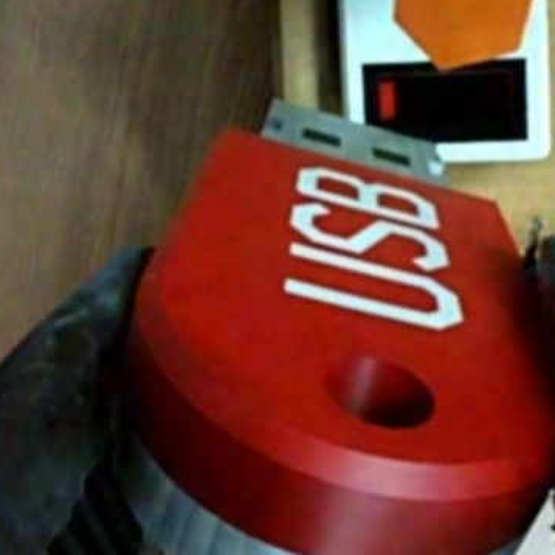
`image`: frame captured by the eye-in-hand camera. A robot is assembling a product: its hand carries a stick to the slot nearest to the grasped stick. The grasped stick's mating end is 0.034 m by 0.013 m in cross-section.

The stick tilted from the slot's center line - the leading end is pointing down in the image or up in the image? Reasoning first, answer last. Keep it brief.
Leading end at (346, 148)
50 mm back along its center line: (345, 258)
If it were straight, that would be at (293, 215)
The difference has a component of 43.3 px down in the image
At about 6.66 px/mm, that's 43.3 / 6.66 = 6.5 mm
Its back end leans asin(6.5 / 50) = 7° that way, so its leading end points up in the image
Final answer: Up

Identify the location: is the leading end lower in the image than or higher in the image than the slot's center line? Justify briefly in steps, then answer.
Leading end at (346, 148), slot at (445, 102)
Gap along the axis ≈ 48.1 mm
Pushed straight in, it lands at (374, 113)
Its miss has a component of 12.3 px down in the image
Scale that way ≈ 3.81 px/mm
Offset = 12.3 / 3.81 = 3.2 mm
Final answer: Lower

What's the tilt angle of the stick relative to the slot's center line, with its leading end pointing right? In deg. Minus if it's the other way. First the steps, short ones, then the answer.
Leading end at (346, 148)
50 mm back along its center line: (345, 258)
If it were straight, that would be at (293, 215)
The difference has a component of 50.4 px right
At about 6.92 px/mm, that's 50.4 / 6.92 = 7.3 mm
Its back end leans asin(7.3 / 50) = 8° that way, so its leading end points left
Final answer: -8

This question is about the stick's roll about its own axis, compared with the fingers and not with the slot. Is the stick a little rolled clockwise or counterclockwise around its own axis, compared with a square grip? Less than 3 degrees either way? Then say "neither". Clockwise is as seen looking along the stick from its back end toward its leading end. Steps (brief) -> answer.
Across its leading end, its midline runs from (267, 125) to (425, 170)
Square in the fingers, that would run from (264, 150) to (429, 145)
So it's rolled about 18° clockwise
Final answer: Clockwise

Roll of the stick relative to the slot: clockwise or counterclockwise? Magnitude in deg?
Clockwise, 20 degrees

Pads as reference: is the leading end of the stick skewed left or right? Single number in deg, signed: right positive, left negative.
0

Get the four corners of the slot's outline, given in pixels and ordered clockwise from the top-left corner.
(368, 70), (519, 64), (521, 134), (371, 138)

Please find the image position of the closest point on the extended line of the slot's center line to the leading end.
(437, 134)
